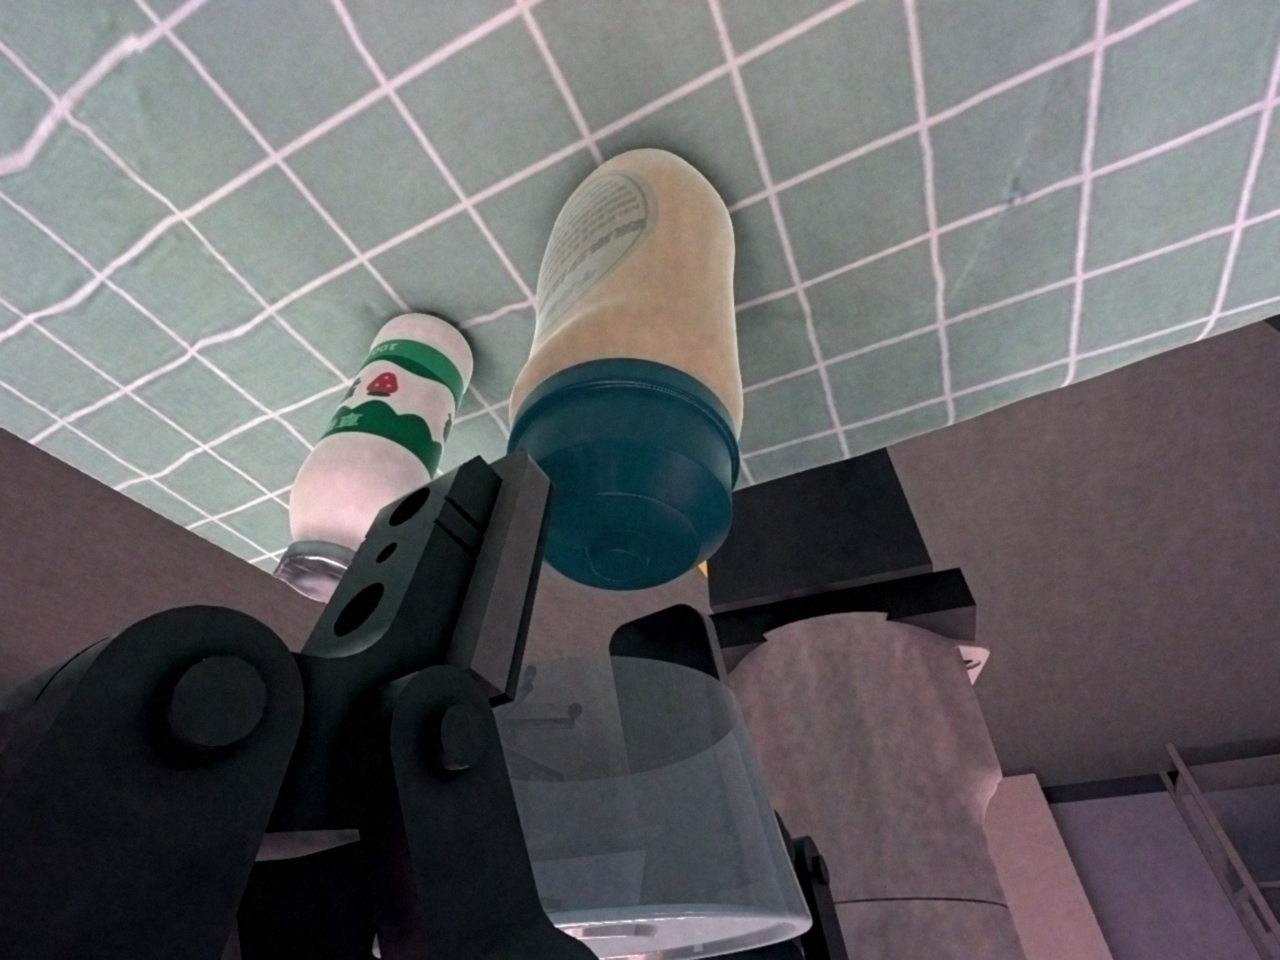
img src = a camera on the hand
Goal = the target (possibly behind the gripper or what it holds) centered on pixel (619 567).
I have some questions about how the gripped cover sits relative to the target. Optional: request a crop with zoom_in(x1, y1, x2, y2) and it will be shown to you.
zoom_in(250, 370, 840, 960)
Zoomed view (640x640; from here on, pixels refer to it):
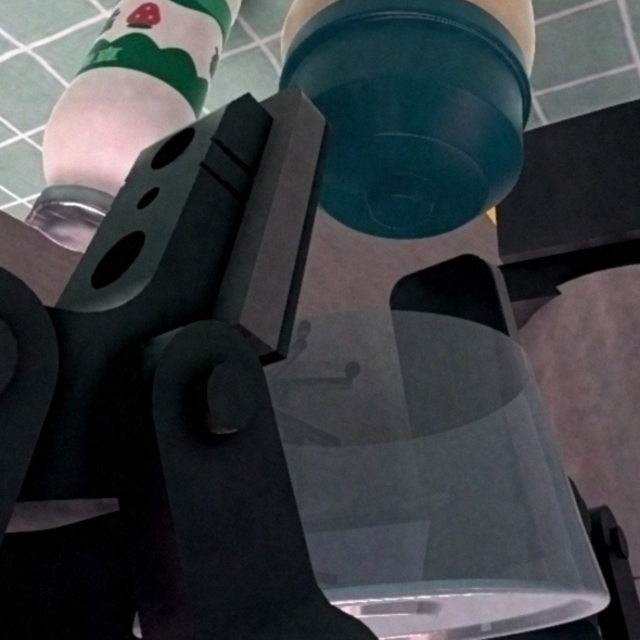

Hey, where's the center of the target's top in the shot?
(400, 213)

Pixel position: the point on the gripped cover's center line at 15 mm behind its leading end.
(363, 515)

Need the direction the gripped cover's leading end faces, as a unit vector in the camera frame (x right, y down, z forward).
[-0.08, -0.72, 0.69]

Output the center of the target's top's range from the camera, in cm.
10.6 cm

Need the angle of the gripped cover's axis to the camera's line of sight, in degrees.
70

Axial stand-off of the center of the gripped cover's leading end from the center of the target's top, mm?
28 mm

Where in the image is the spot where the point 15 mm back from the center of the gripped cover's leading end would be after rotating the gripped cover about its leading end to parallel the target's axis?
(351, 516)

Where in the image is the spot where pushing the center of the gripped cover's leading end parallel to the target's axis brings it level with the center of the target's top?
(374, 221)

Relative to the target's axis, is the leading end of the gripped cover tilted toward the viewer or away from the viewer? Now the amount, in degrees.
1° away

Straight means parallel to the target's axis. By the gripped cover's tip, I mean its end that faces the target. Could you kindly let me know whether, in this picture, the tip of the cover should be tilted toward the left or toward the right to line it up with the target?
The tip should be tilted toward the right.

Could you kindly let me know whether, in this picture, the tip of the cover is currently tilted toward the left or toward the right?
The tip is tilted toward the left.

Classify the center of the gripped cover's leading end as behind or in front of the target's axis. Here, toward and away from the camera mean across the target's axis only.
behind

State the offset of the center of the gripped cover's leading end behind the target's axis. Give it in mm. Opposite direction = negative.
3
